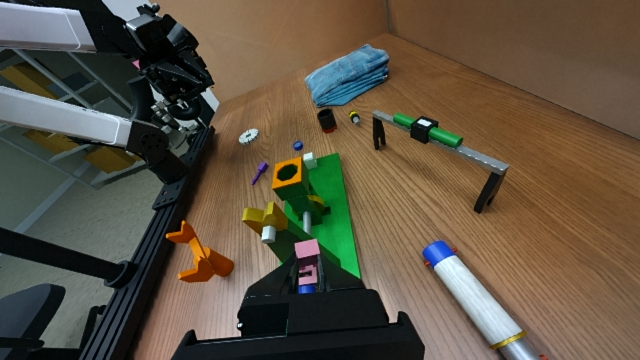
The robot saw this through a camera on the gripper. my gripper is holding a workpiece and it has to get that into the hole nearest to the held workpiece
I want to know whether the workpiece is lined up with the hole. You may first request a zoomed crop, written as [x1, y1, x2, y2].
[250, 200, 360, 310]
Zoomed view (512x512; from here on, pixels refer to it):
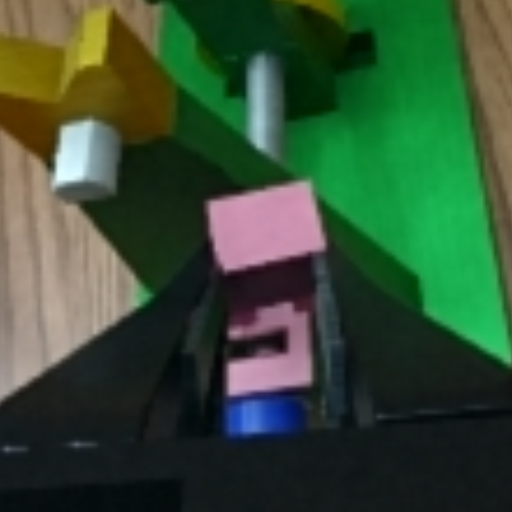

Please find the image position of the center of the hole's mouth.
(245, 347)

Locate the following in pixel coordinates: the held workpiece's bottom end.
(275, 312)

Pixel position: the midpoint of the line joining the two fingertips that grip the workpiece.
(271, 266)

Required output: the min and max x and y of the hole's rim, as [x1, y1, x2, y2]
[204, 327, 287, 366]

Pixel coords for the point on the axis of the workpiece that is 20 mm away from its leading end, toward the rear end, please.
(271, 277)

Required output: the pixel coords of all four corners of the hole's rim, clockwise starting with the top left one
(205, 341), (287, 327), (287, 352), (204, 366)

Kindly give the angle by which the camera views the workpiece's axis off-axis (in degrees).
20

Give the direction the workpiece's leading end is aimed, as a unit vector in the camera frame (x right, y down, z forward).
[0.00, 0.69, 0.73]

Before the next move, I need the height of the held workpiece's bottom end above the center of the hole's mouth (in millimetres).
15.5

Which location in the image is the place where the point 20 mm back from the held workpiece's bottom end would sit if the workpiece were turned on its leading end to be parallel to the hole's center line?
(240, 281)

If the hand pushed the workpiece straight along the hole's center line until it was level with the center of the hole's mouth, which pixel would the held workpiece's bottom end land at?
(298, 334)

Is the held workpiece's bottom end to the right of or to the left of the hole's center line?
Right

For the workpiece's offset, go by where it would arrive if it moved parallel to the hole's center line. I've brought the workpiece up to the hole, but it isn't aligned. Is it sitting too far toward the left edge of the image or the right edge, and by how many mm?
The right edge, 13.2 mm

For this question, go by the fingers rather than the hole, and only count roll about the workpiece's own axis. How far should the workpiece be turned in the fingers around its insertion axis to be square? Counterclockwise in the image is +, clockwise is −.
-9°

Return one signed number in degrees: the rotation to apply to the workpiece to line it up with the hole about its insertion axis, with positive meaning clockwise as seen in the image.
11

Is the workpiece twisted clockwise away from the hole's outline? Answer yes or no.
No

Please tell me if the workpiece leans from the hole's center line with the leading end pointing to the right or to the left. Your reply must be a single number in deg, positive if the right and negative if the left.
-18

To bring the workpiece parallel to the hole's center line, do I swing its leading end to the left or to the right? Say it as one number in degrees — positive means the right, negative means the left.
+18

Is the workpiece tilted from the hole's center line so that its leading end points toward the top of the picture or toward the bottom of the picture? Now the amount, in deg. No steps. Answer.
1 deg down

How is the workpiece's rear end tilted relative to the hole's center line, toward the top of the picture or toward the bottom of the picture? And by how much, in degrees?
1 deg up
